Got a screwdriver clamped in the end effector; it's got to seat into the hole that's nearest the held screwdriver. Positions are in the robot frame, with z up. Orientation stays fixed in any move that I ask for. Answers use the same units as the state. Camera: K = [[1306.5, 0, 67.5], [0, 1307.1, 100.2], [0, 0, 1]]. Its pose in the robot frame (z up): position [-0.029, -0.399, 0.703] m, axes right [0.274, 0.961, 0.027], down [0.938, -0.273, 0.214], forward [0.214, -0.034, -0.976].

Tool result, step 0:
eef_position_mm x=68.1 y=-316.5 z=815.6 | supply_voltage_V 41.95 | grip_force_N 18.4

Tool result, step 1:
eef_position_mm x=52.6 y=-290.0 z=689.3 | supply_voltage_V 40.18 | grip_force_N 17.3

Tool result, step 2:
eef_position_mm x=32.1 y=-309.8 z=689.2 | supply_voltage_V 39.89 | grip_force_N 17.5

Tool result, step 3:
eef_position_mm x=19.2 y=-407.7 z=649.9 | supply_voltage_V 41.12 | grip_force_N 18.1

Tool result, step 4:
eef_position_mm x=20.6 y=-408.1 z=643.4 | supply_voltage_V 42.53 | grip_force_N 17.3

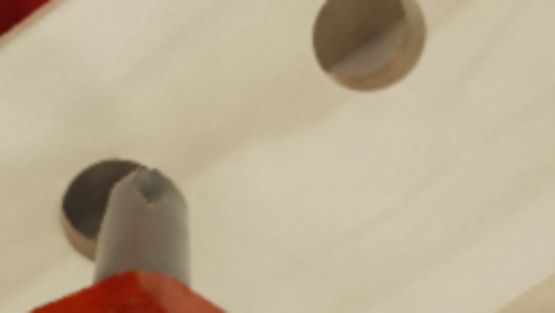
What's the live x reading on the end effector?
20.6 mm
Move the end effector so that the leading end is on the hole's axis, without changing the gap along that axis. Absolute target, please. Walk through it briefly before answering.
Now at x=20.6 y=-408.1 z=643.4
Move by x=5.8 y=-5.1 z=0.0
x: 20.6 + 5.8 = 26.4
y: -408.1 - 5.1 = -413.2
z: 643.4 + 0.0 = 643.4
Answer: x=26.4 y=-413.2 z=643.4
